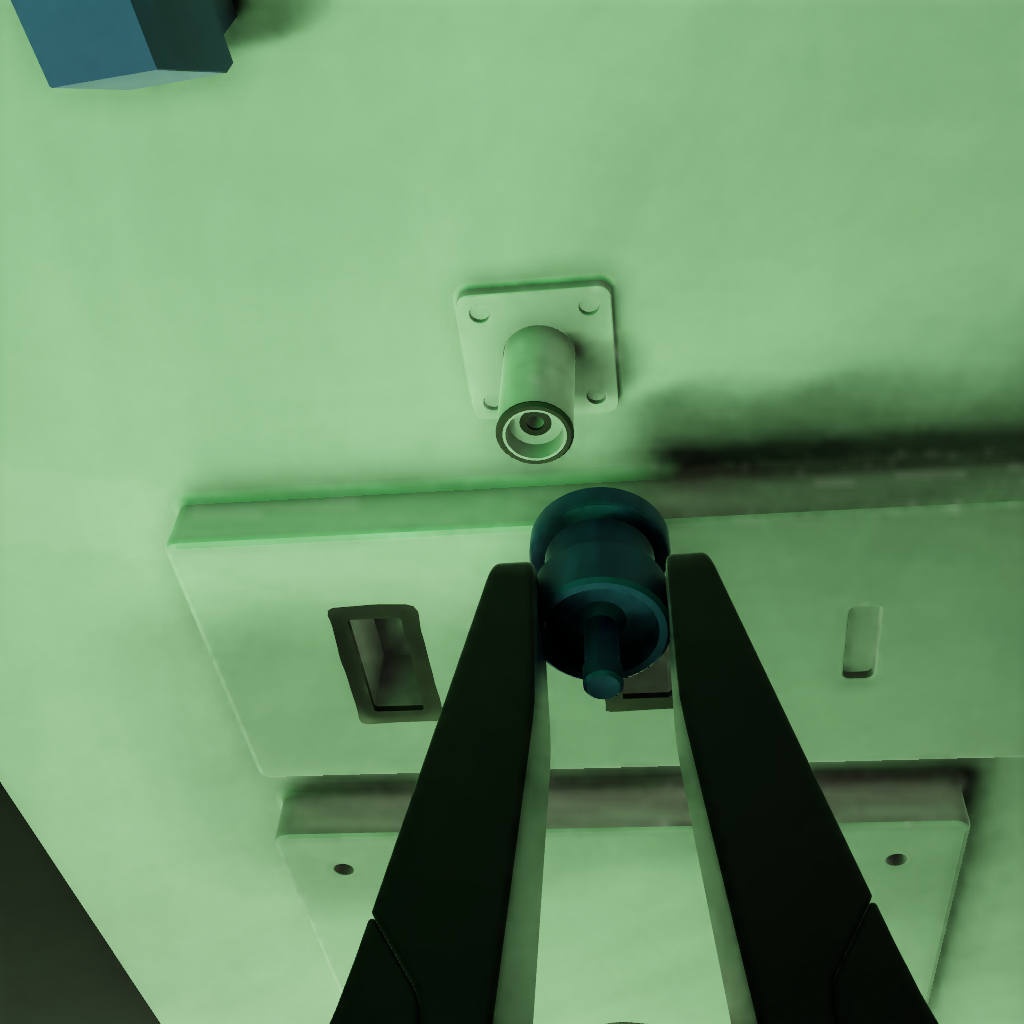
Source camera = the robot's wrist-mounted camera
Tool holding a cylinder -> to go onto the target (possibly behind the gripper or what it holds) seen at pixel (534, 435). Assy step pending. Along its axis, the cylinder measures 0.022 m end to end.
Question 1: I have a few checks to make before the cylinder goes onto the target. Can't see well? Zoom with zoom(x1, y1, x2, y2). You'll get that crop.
zoom(370, 300, 800, 730)
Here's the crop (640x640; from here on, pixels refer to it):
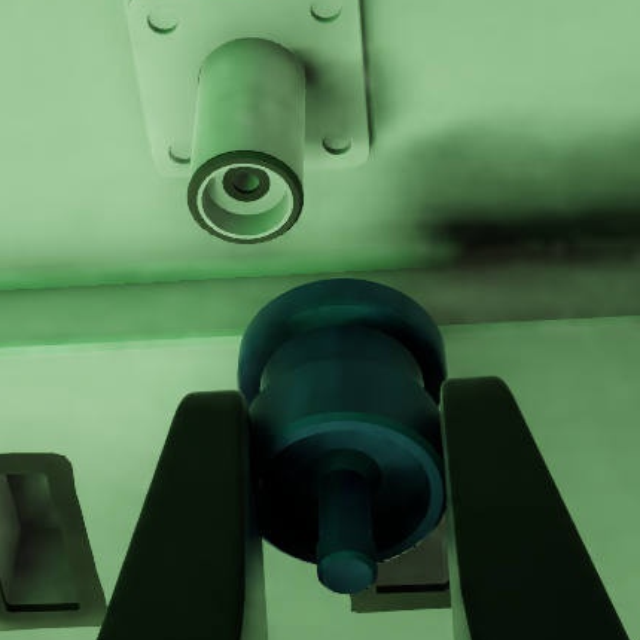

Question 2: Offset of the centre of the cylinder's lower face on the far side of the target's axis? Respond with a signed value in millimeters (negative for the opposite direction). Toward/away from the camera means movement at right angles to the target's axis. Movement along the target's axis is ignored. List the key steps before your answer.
Leading end at [341, 357], target at [244, 202]
Gap along the axis ≈ 7.2 mm
Pushed straight on, it lands at [341, 291]
Its miss has a component of 86.4 px farther from the camera
Scale that way ≈ 10.57 px/mm
Offset = 86.4 / 10.57 = 8.2 mm
=> 8.2

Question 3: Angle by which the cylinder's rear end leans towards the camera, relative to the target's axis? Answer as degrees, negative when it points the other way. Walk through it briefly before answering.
Leading end at [341, 357]
20 mm back along its center line: [345, 550]
If it were straight, that would be at [342, 573]
The difference has a component of 21.3 px closer to the camera
At about 10.44 px/mm, that's 21.3 / 10.44 = 2.0 mm
Its rear end leans asin(2.0 / 20) = 6° that way, so its leading end points farther from the camera
=> 6

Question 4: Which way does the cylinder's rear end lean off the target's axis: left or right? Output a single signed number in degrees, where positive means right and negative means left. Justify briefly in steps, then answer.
Leading end at [341, 357]
20 mm back along its center line: [345, 550]
If it were straight, that would be at [342, 573]
The difference has a component of 2.0 px right
At about 15.98 px/mm, that's 2.0 / 15.98 = 0.1 mm
Its rear end leans asin(0.1 / 20) = 0° that way
=> 0
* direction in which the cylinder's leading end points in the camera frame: [0.05, -0.59, 0.81]
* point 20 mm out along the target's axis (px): [232, 397]
